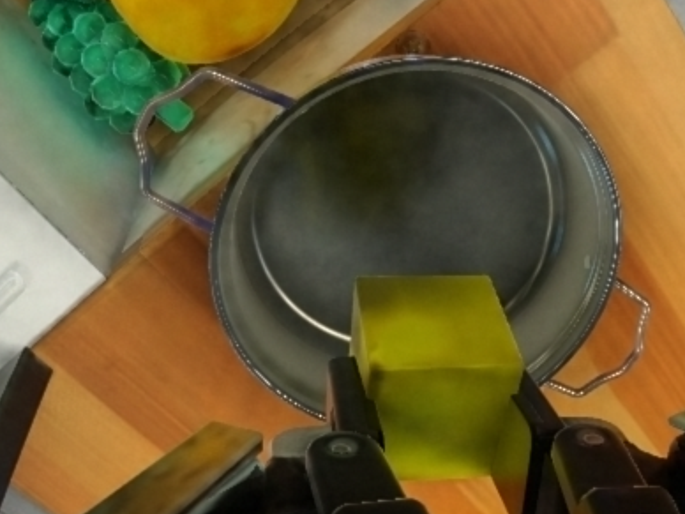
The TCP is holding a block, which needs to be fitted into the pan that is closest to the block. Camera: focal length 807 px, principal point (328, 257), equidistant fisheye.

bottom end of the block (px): (415, 332)
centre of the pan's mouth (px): (424, 267)
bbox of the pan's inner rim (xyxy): [218, 67, 615, 429]
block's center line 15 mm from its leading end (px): (427, 379)
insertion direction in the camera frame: [-0.07, -0.44, 0.89]
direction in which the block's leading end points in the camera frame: [-0.07, -0.55, 0.83]
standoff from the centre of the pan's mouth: 19 mm
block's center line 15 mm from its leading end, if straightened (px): (427, 372)
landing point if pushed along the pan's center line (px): (402, 291)
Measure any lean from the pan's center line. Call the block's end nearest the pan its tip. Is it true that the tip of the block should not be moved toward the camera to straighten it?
Yes
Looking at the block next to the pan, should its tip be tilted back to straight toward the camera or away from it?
Its tip should be tilted back away from the camera.
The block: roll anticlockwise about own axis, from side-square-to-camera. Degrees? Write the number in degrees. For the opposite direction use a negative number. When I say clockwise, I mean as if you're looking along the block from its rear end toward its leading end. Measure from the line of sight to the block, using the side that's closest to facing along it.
-17
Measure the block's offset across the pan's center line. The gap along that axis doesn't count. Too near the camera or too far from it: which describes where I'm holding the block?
Too far from it.
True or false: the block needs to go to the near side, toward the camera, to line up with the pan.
True
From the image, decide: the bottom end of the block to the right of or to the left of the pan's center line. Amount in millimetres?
left, 7 mm
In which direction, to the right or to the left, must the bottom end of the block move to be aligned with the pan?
right
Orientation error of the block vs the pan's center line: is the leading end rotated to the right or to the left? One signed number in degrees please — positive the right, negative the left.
2
